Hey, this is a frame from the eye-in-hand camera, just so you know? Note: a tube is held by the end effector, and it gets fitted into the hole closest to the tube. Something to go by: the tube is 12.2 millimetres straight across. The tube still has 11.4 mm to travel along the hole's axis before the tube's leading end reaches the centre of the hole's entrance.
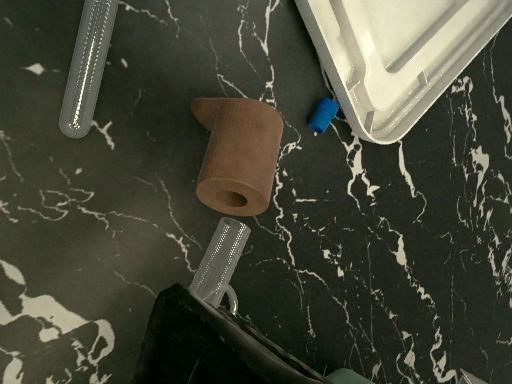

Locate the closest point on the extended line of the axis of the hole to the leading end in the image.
(225, 225)

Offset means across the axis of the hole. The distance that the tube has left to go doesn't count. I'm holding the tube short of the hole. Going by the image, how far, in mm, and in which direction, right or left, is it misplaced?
4 mm, right

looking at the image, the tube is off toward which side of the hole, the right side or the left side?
the right side

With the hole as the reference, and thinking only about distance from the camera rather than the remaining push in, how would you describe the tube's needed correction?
Further from the camera

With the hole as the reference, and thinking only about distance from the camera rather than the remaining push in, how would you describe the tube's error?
Closer to the camera than the target

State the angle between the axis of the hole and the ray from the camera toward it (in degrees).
63.2

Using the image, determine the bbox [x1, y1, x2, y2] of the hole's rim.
[215, 190, 247, 207]

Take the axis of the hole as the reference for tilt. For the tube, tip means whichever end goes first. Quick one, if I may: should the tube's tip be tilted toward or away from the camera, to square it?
Away

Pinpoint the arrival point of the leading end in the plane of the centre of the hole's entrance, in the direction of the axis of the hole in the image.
(241, 198)

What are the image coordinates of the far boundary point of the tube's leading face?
(235, 229)

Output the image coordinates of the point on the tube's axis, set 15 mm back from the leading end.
(219, 261)

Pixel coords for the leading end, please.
(235, 225)

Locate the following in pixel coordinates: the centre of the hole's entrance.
(231, 199)
